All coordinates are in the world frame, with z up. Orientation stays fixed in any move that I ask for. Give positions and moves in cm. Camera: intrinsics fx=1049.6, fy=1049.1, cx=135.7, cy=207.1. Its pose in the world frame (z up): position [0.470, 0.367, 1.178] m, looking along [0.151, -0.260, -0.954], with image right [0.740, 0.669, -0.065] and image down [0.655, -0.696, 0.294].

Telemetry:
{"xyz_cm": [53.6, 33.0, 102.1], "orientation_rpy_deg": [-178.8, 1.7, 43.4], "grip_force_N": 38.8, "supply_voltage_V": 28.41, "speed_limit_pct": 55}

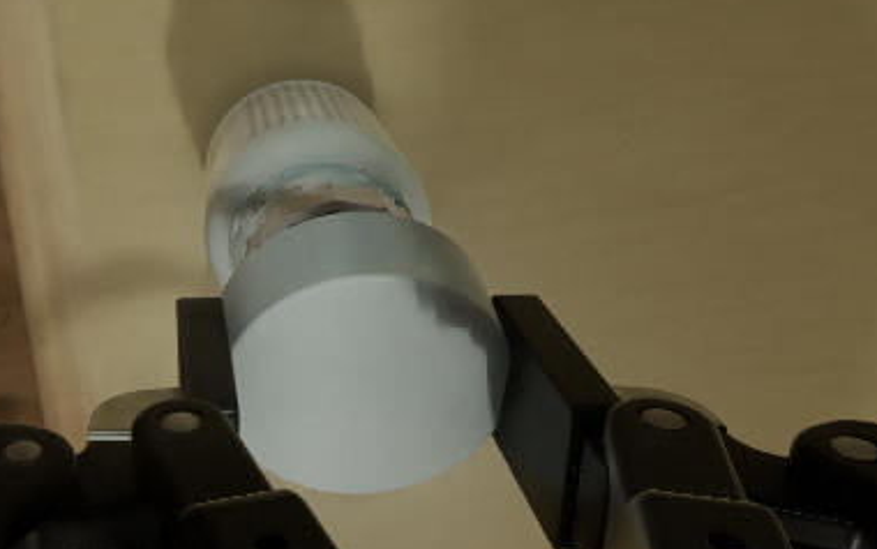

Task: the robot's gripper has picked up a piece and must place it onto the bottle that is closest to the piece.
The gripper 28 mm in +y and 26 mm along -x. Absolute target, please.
[51.0, 35.8, 102.1]
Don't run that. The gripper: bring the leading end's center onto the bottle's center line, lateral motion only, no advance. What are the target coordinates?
[54.2, 32.7, 102.1]
